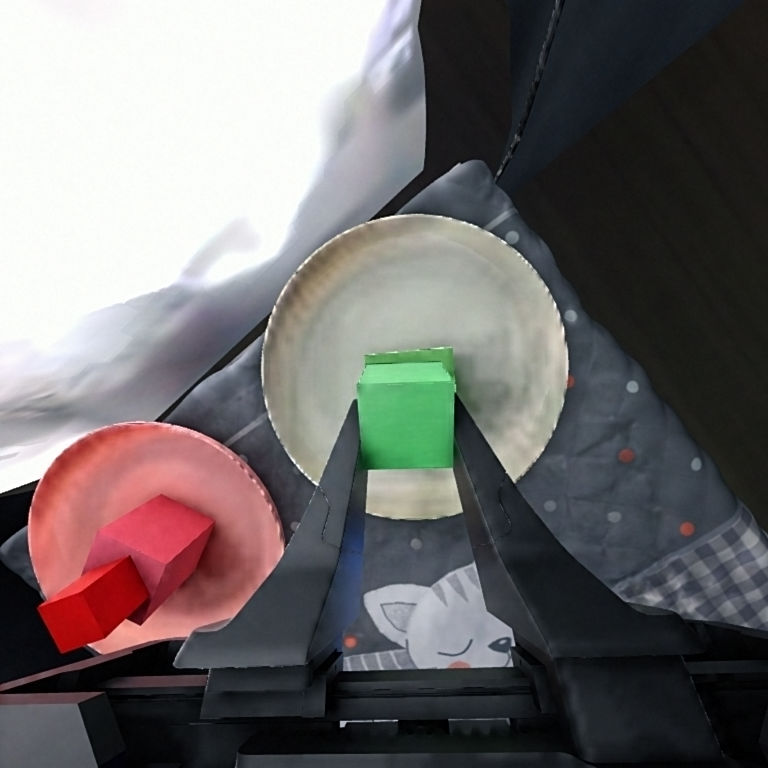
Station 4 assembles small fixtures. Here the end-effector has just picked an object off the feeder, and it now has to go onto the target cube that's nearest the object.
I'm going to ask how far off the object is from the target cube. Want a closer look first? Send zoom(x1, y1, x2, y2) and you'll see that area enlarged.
zoom(290, 290, 500, 500)
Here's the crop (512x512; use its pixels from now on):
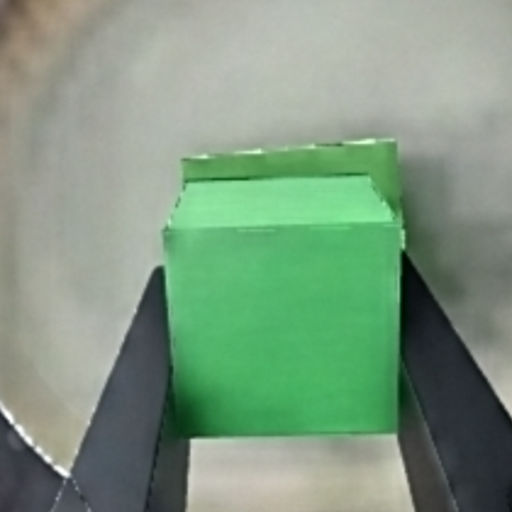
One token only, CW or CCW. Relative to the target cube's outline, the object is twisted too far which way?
CW
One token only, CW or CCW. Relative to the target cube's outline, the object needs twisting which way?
CCW
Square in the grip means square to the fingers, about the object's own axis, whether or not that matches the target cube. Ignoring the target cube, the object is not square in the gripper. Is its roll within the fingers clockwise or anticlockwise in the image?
Clockwise
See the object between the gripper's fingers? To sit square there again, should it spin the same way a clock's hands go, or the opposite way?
It should spin the opposite way to a clock's hands, by 3°.
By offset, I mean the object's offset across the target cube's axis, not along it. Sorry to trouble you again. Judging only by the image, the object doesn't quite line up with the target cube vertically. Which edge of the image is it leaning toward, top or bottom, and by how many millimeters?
Top, 5 mm
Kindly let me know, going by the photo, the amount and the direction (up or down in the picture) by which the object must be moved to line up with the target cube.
Down, 5 mm
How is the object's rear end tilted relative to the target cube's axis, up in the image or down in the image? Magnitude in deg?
10° down
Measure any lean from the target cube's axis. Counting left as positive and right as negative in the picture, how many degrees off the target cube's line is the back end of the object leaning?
-2°
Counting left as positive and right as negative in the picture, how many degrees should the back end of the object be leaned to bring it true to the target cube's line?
2°
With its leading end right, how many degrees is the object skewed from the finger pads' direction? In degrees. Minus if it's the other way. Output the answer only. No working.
0
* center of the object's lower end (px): [278, 261]
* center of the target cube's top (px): [296, 256]
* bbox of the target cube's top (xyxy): [180, 139, 412, 368]
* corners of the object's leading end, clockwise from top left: [184, 178], [368, 171], [367, 340], [194, 345]
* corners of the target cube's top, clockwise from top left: [180, 159], [398, 139], [412, 353], [200, 368]
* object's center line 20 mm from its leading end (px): [282, 304]
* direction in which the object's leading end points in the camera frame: [0.03, -0.27, 0.96]
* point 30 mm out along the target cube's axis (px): [300, 280]
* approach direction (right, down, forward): [0.06, -0.11, 0.99]
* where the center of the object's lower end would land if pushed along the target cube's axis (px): [277, 234]
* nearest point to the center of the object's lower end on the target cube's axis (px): [302, 291]
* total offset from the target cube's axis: 7 mm
